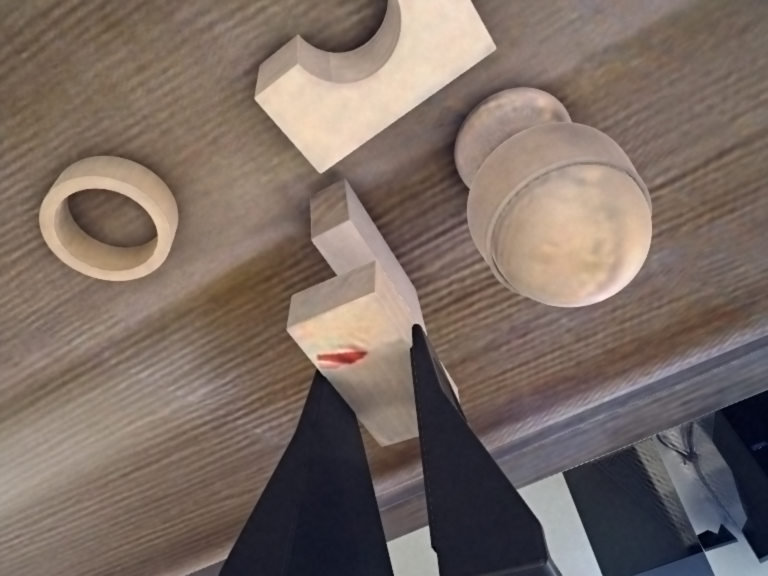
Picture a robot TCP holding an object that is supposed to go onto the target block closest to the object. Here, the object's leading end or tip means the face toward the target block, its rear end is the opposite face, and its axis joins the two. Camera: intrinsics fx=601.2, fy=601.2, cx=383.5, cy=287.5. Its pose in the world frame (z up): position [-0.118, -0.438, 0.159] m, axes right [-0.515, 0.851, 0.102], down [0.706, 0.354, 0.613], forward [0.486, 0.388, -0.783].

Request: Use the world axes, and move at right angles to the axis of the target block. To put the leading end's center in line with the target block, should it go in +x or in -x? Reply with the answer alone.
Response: +x
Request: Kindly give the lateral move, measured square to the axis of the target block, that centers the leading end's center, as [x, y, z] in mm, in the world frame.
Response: [0.9, 1.6, 0.0]
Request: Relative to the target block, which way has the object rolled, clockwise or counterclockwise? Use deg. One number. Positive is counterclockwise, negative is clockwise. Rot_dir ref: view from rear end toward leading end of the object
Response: -1
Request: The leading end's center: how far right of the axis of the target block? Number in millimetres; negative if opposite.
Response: -0.7
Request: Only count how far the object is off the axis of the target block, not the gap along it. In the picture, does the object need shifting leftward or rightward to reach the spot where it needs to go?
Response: It needs shifting rightward.
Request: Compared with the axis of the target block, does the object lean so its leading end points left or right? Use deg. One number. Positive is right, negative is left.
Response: 6
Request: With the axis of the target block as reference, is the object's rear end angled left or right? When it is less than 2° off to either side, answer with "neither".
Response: Left
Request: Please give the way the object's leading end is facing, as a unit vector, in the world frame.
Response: [-0.09, 0.07, -0.99]
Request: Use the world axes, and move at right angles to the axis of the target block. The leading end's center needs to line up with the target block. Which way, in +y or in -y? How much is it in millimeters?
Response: 1.6 mm +y
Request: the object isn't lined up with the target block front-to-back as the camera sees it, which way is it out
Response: forward, toward the camera
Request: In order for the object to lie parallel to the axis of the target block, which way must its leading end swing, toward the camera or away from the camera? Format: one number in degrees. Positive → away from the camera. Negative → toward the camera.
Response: 1
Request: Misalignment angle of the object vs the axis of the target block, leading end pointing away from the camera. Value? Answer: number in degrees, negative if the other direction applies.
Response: -1
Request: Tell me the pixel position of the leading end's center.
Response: (378, 343)
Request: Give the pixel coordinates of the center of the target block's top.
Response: (373, 292)
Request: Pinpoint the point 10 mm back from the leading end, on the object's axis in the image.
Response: (378, 367)
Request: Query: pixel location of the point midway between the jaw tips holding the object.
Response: (380, 352)
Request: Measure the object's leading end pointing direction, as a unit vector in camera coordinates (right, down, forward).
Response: [0.00, -0.64, 0.77]
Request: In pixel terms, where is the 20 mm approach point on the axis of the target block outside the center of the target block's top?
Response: (379, 330)
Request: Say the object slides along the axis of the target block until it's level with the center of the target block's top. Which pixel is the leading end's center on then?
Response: (371, 288)
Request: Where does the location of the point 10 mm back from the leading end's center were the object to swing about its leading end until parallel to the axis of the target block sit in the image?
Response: (382, 366)
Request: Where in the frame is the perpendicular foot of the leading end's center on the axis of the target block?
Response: (381, 347)
